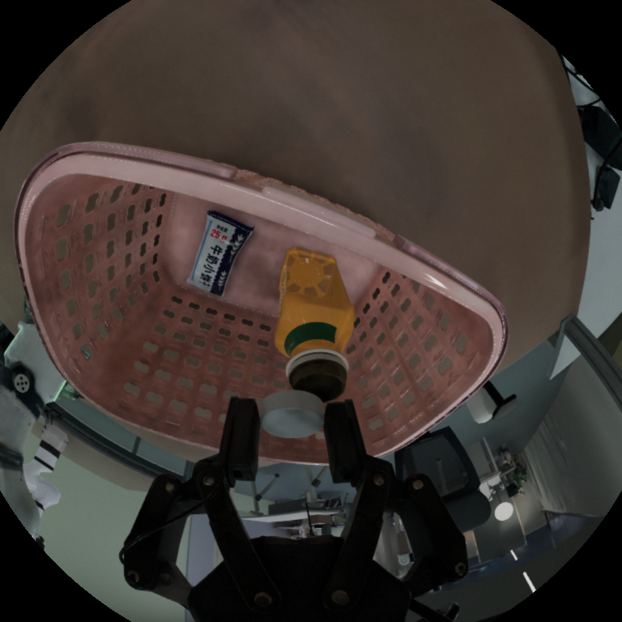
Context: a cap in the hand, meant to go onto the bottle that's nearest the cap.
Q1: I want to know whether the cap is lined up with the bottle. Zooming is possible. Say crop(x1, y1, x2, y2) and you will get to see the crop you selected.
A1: crop(200, 310, 380, 490)
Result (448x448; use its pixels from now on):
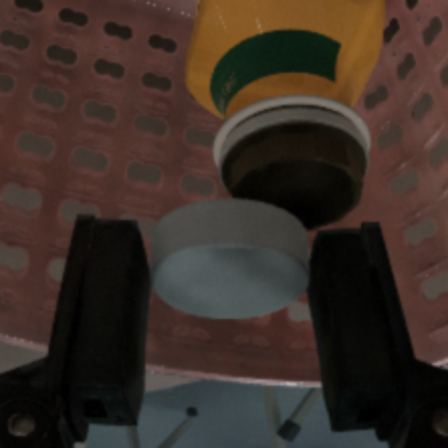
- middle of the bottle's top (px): [297, 198]
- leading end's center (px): [229, 243]
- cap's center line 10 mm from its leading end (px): [229, 277]
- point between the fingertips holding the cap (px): [228, 242]
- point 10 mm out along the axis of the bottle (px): [300, 231]
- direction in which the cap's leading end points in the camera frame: [-0.07, -0.58, 0.81]
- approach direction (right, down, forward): [-0.05, -0.60, 0.80]
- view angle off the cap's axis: 58°
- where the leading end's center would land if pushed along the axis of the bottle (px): [228, 214]
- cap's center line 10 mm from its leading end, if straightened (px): [229, 278]

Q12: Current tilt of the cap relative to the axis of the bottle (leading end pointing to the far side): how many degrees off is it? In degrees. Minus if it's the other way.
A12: 1

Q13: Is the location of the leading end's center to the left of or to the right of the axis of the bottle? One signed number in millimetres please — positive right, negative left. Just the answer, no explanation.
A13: -17.5

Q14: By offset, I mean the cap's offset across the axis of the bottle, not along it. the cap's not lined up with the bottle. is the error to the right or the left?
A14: to the left

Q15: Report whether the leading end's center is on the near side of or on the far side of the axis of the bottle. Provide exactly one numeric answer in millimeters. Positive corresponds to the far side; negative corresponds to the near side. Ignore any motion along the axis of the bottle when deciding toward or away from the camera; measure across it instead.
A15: 6.2

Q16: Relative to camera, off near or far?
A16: Far
